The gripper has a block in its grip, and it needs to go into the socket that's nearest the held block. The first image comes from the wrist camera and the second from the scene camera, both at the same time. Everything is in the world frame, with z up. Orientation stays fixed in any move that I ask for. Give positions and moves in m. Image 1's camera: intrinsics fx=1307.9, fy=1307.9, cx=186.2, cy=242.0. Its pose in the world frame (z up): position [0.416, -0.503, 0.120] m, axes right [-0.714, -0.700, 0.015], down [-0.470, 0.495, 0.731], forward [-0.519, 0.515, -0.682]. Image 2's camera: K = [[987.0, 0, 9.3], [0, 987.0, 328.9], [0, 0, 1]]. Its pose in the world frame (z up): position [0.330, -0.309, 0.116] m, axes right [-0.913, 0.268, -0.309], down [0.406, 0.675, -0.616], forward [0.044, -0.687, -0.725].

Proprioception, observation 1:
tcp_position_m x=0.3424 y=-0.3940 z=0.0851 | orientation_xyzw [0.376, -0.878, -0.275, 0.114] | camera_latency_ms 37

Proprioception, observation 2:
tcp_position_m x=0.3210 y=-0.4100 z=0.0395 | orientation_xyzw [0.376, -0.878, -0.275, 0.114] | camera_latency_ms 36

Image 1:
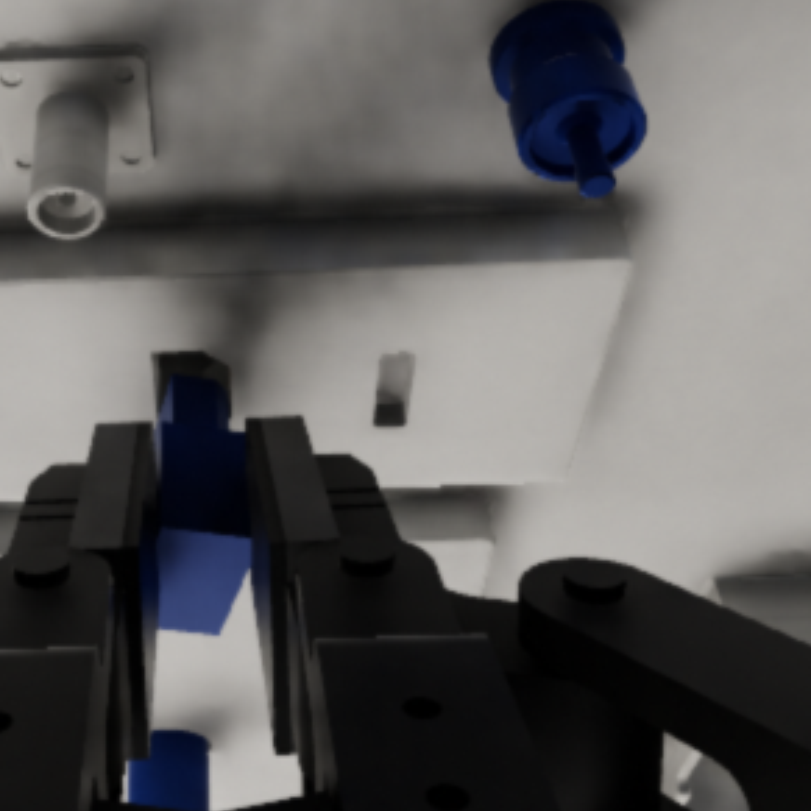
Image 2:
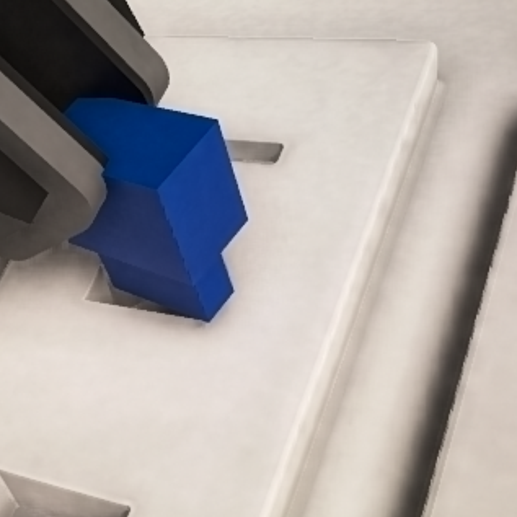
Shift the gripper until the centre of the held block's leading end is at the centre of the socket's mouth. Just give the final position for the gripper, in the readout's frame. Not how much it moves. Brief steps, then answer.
Now at x=0.3210 y=-0.4100 z=0.0395
Move by x=0.0021 y=-0.0030 z=-0.0012
x: 0.3210 + 0.0021 = 0.3231
y: -0.4100 - 0.0030 = -0.4130
z: 0.0395 - 0.0012 = 0.0383
So: x=0.3231 y=-0.4130 z=0.0383
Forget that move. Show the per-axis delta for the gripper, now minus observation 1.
x=-0.0214 y=-0.0160 z=-0.0456
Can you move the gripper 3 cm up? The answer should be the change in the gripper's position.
x=0.0000 y=0.0000 z=0.0300
